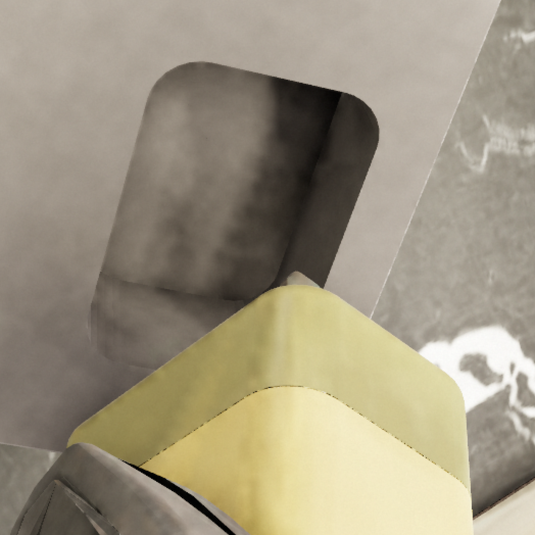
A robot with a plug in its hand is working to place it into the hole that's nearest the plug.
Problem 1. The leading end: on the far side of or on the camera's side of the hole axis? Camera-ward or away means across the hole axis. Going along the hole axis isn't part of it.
far side

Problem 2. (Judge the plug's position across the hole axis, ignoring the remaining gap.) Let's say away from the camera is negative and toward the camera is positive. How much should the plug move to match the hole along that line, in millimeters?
+7 mm

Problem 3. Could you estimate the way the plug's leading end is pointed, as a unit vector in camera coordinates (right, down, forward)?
[0.13, -0.67, 0.73]

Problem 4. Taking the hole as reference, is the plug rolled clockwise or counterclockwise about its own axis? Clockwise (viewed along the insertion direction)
clockwise

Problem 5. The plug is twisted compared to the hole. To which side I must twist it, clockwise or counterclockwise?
Counterclockwise

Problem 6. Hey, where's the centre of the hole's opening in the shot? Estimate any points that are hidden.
(227, 236)

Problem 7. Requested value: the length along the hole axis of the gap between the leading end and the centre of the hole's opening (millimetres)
6 mm

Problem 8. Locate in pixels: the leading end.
(267, 306)

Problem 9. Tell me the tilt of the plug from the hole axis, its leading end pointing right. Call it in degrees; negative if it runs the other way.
13

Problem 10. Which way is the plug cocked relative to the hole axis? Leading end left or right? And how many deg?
right, 13°

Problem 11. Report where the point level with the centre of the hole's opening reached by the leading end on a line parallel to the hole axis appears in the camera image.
(261, 278)

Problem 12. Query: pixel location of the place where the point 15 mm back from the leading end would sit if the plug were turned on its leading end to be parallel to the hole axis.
(284, 385)

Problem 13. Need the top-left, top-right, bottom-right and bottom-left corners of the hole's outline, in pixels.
(160, 51), (393, 103), (283, 392), (77, 355)

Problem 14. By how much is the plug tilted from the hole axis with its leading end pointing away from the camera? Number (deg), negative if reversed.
-11

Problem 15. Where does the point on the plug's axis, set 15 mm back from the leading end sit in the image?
(257, 406)

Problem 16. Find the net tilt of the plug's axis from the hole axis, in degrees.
16°
